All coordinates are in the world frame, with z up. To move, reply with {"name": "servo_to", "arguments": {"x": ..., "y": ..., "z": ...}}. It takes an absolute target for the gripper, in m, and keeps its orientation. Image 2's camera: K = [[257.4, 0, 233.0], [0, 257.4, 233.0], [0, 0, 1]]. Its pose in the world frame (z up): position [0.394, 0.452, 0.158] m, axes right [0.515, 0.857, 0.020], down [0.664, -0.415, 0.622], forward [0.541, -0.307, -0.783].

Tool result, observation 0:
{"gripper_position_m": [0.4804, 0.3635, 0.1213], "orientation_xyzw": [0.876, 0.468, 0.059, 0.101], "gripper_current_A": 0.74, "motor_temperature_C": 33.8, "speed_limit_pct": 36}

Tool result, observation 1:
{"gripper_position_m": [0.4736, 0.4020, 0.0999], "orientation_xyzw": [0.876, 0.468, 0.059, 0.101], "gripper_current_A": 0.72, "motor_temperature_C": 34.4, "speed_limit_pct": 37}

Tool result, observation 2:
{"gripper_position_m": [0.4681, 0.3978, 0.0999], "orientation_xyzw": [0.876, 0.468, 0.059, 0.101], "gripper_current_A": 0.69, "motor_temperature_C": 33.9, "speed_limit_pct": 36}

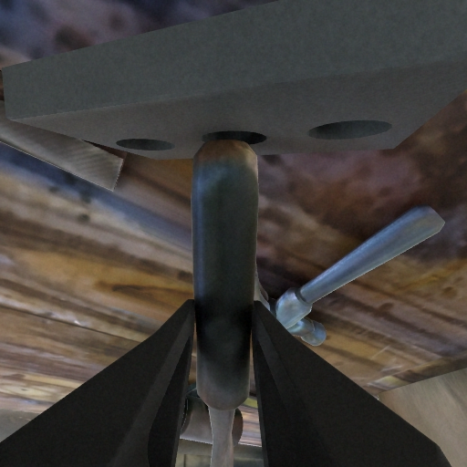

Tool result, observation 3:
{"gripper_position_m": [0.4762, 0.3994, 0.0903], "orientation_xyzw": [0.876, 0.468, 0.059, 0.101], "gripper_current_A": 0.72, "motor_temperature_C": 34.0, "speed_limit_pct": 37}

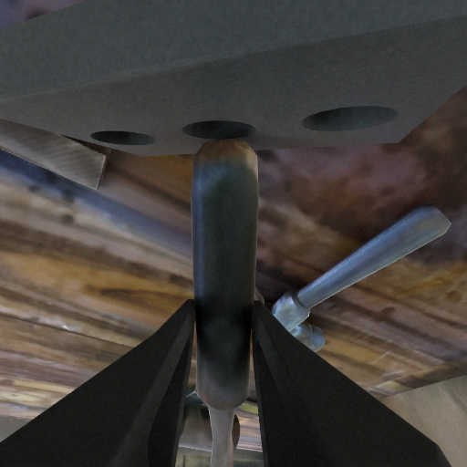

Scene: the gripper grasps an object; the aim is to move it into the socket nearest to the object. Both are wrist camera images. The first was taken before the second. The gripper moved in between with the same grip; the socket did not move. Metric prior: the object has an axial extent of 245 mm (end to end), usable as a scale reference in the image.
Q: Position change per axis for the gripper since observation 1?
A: [0.0026, -0.0026, -0.0096]
